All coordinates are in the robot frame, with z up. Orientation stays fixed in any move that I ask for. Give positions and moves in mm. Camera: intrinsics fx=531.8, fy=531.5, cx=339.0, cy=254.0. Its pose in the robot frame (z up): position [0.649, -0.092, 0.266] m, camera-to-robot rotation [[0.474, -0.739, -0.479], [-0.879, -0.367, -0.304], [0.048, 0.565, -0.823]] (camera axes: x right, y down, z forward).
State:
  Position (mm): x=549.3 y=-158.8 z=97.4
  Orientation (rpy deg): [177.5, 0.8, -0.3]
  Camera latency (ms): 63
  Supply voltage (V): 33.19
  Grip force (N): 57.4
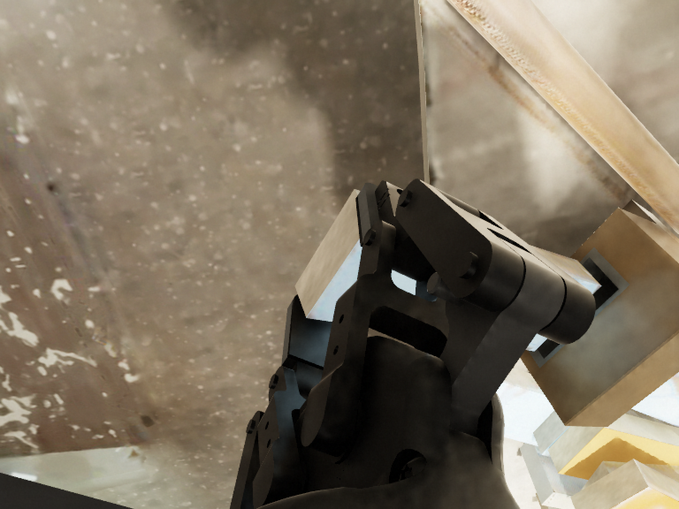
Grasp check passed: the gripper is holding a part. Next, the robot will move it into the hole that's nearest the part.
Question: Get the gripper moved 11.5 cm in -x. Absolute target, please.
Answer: x=434.3 y=-158.8 z=97.4
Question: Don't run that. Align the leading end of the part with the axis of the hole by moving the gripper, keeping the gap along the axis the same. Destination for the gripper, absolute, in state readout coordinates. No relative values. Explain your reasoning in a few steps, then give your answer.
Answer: Now at x=549.3 y=-158.8 z=97.4
Move by x=2.4 y=-1.0 z=3.3
x: 549.3 + 2.4 = 551.7
y: -158.8 - 1.0 = -159.8
z: 97.4 + 3.3 = 100.7
Answer: x=551.7 y=-159.8 z=100.7
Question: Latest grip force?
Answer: 57.4 N
